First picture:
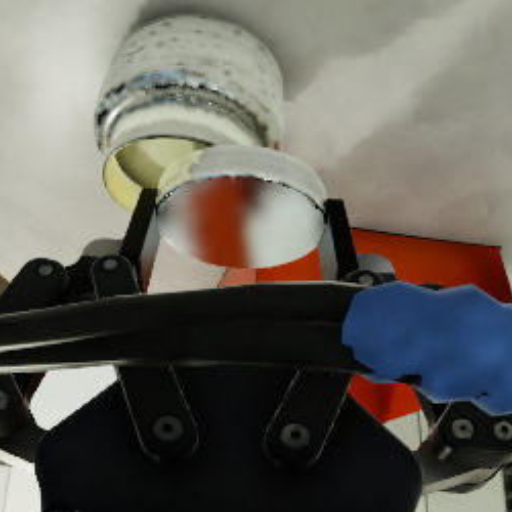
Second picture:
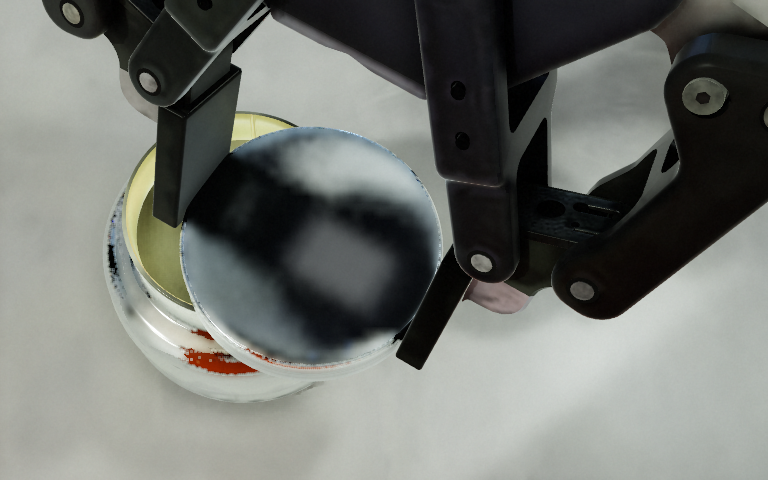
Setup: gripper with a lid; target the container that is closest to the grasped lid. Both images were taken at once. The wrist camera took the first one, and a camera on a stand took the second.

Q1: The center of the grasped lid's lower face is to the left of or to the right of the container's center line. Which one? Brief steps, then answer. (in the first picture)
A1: Leading end at (241, 200), container at (178, 189)
Gap along the axis ≈ 1.4 mm
Pushed straight on, it lands at (242, 197)
Its miss has a component of 64.2 px right
Scale that way ≈ 2.67 px/mm
Offset = 64.2 / 2.67 = 24.0 mm
Final answer: right
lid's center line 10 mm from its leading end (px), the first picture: (240, 222)
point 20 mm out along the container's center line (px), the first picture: (171, 235)
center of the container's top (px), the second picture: (238, 208)
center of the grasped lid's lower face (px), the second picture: (312, 258)
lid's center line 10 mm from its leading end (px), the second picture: (313, 243)
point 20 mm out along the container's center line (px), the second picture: (232, 173)
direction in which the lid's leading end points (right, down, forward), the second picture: [-0.10, 0.38, 0.92]
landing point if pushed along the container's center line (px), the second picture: (312, 260)
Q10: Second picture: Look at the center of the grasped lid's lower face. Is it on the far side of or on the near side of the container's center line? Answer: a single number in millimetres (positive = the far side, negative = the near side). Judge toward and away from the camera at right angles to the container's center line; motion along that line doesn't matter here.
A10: -15.8
